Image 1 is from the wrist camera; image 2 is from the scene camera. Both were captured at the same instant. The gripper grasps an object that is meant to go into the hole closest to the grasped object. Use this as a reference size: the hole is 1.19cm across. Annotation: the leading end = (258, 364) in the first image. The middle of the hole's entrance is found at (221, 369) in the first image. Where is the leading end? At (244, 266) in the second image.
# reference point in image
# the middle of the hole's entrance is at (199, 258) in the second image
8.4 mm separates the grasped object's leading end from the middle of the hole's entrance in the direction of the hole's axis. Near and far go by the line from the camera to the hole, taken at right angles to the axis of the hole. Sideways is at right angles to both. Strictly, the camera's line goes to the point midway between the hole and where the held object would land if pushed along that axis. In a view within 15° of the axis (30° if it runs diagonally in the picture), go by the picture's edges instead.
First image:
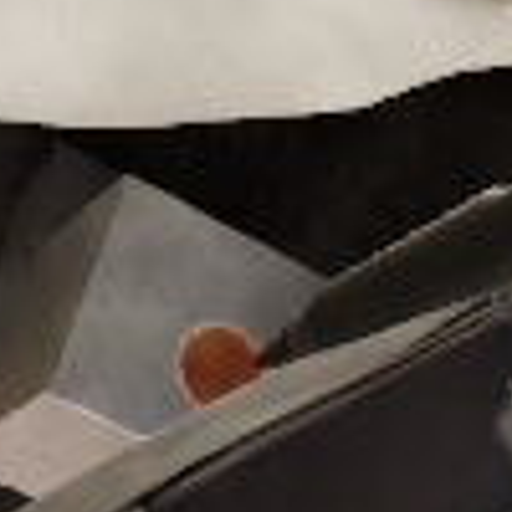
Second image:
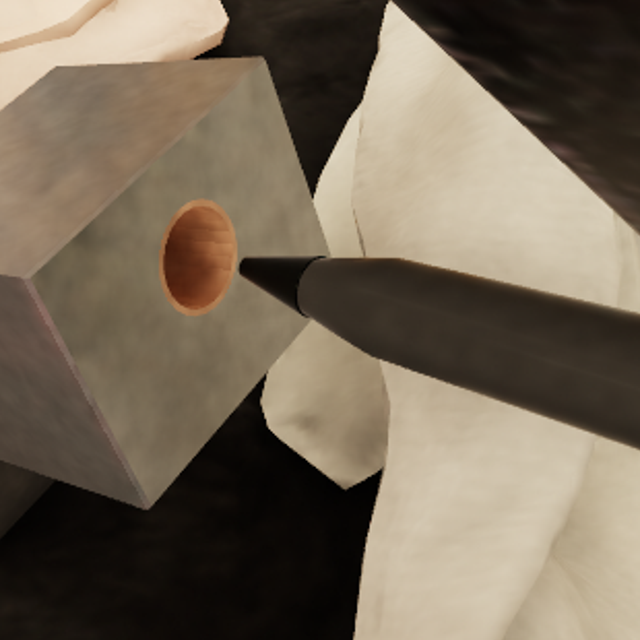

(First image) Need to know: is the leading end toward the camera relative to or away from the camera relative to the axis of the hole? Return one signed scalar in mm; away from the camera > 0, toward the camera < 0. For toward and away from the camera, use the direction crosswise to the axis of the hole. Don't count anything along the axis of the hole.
0.3
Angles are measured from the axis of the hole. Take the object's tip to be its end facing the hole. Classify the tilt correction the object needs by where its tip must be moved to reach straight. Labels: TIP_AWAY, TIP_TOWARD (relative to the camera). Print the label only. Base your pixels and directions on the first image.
TIP_AWAY
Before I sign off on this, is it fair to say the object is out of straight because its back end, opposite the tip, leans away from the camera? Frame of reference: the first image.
Yes
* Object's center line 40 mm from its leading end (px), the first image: (459, 261)
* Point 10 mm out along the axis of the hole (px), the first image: (256, 349)
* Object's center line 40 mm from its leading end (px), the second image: (591, 366)
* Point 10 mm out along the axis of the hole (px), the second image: (267, 266)
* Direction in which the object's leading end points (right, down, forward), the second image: [-0.68, -0.28, 0.67]
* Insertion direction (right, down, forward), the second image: [-0.71, -0.16, 0.68]
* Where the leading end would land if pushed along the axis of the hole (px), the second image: (188, 259)
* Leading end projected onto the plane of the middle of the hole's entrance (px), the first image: (229, 380)
